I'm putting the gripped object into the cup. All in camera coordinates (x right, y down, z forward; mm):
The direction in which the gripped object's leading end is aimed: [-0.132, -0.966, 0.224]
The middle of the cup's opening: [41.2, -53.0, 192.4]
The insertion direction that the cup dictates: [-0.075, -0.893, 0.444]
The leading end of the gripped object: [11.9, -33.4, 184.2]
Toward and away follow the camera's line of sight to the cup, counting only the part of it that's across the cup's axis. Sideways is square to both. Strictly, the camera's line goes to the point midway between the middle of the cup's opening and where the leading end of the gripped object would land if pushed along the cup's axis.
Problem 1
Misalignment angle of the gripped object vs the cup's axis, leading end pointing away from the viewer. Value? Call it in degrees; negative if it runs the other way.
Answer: -14

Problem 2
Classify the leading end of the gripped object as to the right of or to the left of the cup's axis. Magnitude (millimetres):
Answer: Left, 30.3 mm

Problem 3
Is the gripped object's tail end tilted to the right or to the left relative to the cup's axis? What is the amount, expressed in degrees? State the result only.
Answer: 0°
